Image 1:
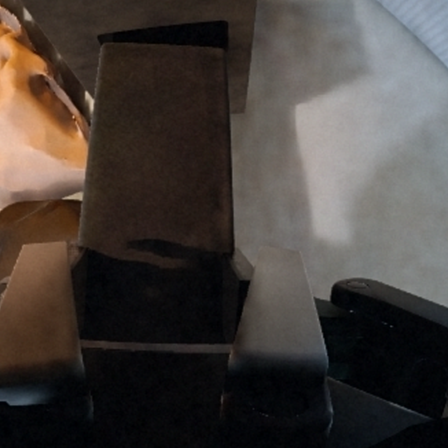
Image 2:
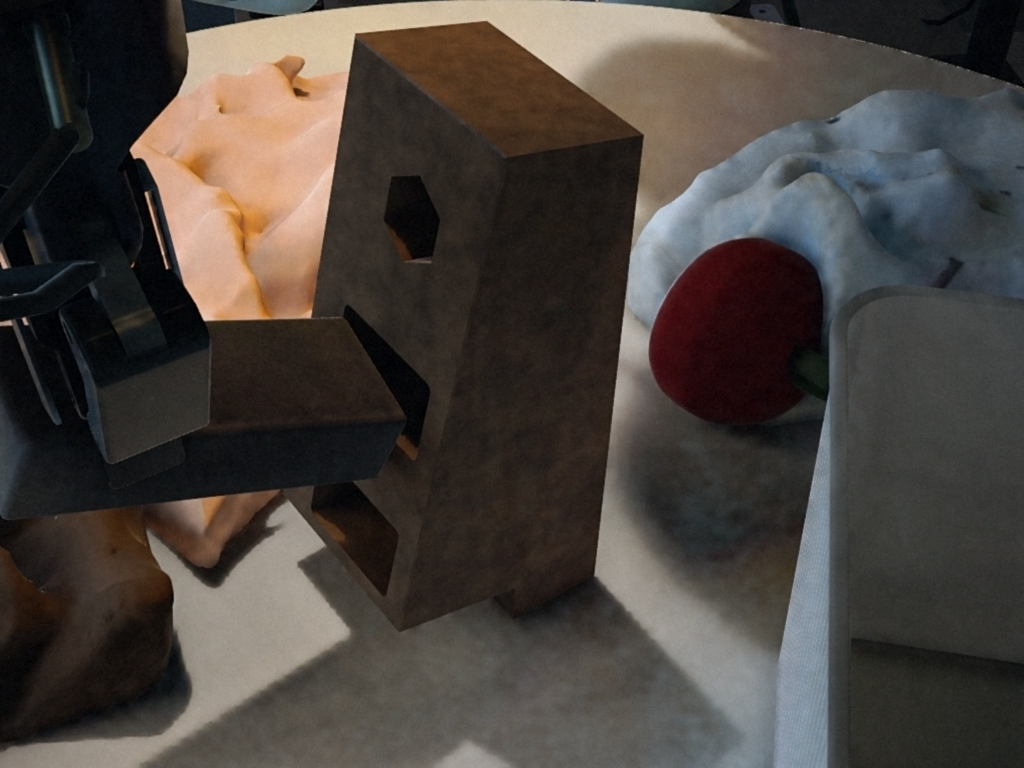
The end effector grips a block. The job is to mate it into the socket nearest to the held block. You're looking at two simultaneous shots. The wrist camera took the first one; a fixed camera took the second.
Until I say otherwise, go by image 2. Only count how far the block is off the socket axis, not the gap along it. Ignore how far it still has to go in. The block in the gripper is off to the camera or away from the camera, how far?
Away from the camera, 6.8 mm.
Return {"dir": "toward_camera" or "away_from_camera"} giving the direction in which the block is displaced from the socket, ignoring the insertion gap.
{"dir": "away_from_camera"}
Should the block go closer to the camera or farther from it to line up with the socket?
Closer
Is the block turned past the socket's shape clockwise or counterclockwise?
clockwise
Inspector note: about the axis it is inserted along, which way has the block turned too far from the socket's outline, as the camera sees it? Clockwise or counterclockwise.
clockwise
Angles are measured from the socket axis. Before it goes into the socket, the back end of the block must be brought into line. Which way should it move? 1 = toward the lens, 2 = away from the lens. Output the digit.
2
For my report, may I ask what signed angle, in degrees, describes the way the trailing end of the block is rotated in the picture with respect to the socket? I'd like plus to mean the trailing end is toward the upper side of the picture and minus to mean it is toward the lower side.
+9°
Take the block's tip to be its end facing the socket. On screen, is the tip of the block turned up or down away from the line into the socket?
down
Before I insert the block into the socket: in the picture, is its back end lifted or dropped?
Lifted
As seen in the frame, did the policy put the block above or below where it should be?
Below
